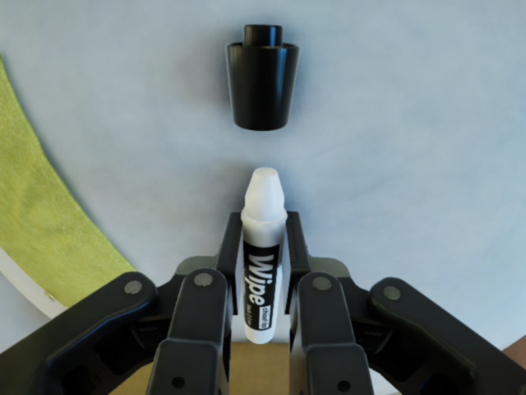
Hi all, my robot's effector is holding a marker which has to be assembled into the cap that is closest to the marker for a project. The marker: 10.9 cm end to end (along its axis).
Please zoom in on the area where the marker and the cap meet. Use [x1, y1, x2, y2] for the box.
[150, 90, 350, 290]
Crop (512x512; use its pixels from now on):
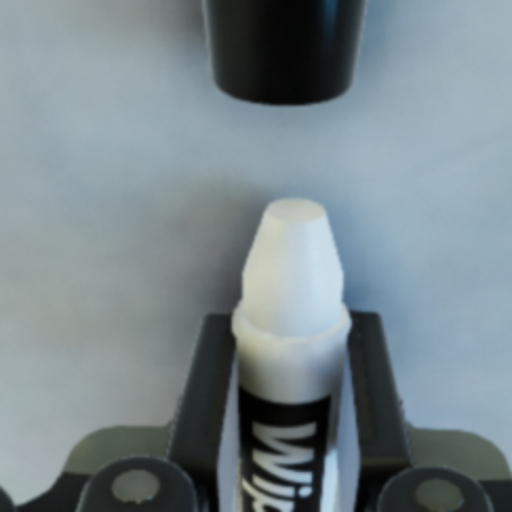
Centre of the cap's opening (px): [282, 77]
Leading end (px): [295, 210]
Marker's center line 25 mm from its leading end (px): [290, 356]
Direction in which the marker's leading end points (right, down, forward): [0.03, -0.87, -0.50]
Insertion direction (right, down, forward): [0.03, -0.77, -0.64]
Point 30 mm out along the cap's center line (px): [278, 277]
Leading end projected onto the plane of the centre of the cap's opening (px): [301, 68]

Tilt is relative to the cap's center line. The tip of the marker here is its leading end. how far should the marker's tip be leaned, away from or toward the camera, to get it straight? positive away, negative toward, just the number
-10°

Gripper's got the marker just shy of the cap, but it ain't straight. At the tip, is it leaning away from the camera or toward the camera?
Away

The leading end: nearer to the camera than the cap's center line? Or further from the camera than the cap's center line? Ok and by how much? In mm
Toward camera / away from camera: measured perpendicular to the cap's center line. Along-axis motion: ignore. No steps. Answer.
3.1 mm further

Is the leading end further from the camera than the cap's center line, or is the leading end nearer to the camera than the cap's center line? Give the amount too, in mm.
3.1 mm further
